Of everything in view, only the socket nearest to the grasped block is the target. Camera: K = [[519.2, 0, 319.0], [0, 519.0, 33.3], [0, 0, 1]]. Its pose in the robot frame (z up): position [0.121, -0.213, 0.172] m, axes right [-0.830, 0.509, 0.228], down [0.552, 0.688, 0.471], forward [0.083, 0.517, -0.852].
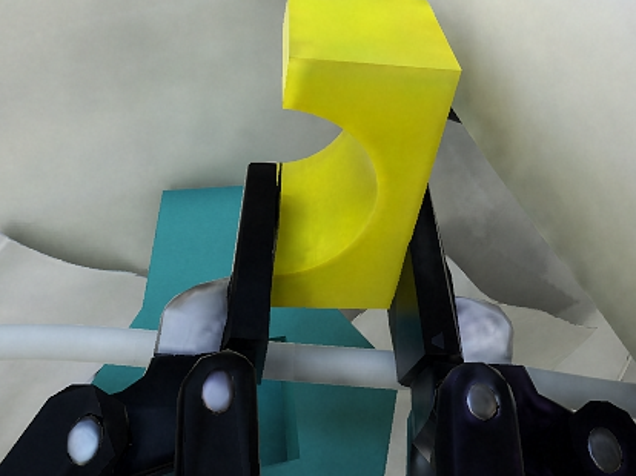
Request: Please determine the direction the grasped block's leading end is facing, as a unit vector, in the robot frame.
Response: [0.64, 0.77, 0.00]
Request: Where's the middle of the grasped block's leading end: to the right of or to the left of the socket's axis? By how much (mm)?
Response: Right, 14.8 mm
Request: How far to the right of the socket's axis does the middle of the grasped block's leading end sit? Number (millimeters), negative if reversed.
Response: 14.8
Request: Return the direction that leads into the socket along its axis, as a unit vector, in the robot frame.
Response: [0.64, 0.77, 0.00]
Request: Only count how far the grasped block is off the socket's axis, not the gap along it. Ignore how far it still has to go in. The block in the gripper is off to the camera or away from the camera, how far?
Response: Away from the camera, 3.1 mm.
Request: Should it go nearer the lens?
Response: Yes
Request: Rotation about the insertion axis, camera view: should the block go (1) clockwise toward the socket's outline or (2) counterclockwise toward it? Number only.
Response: 2
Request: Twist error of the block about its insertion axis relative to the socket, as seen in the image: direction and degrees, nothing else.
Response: clockwise 11°
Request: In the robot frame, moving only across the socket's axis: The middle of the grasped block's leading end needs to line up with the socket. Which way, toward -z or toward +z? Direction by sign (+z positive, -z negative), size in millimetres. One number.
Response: -1.8
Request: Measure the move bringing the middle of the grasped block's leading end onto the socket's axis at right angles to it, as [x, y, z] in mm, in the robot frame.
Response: [11.6, -9.6, -1.8]
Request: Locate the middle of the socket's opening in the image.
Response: (243, 400)
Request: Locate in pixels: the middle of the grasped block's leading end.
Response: (325, 246)
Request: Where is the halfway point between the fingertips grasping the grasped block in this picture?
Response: (331, 186)
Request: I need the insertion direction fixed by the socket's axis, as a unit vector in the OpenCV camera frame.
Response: [-0.14, 0.88, 0.45]
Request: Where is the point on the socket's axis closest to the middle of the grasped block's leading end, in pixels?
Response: (263, 246)
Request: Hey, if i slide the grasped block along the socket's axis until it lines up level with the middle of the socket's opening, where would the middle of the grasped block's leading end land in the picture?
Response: (294, 398)
